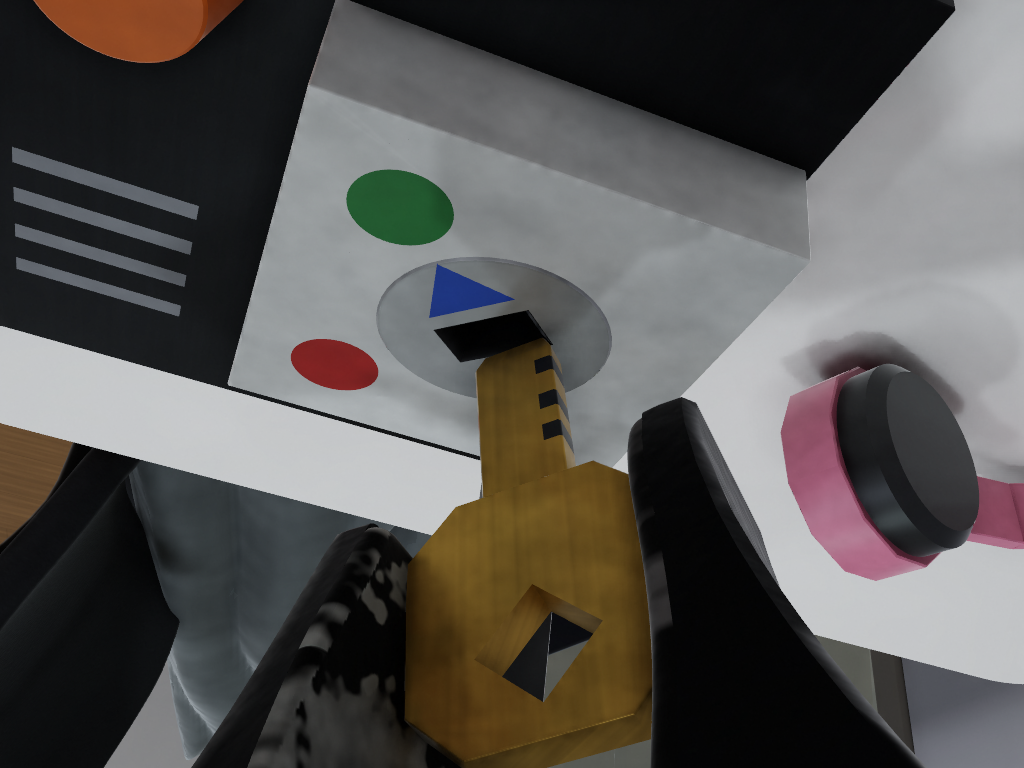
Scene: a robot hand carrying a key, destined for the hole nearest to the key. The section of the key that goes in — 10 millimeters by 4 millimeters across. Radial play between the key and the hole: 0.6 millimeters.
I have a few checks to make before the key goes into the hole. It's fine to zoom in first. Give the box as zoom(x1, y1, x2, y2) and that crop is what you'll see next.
zoom(280, 170, 670, 560)
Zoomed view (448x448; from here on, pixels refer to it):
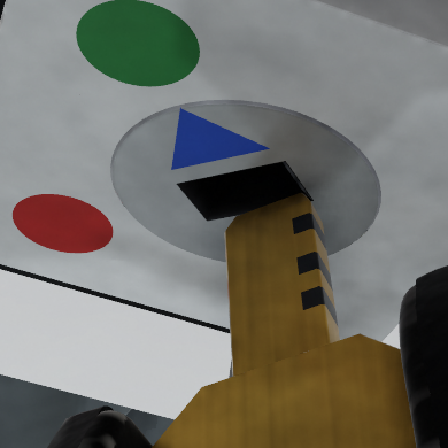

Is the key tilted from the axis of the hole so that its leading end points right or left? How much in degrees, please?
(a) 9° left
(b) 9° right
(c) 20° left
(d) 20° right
a

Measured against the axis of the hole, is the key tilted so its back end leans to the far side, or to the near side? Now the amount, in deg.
15° to the near side

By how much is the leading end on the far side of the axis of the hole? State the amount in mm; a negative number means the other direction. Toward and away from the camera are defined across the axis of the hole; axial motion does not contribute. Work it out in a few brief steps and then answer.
Leading end at [271, 209], hole at [244, 192]
Gap along the axis ≈ 2.4 mm
Pushed straight in, it lands at [273, 192]
Its miss has a component of 3.6 px to the near side
Scale that way ≈ 5.39 px/mm
Offset = 3.6 / 5.39 = 0.7 mm
=> -0.7

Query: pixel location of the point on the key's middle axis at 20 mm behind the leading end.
[285, 343]

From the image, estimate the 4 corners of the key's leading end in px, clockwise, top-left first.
[228, 214], [304, 186], [315, 205], [239, 233]

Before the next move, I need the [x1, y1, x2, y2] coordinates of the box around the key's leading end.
[228, 186, 315, 233]

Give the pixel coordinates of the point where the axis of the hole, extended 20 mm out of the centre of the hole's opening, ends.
[220, 349]

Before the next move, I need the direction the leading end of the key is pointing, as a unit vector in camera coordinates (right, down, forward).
[-0.06, -0.67, 0.74]

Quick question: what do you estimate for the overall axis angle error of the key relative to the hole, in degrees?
17
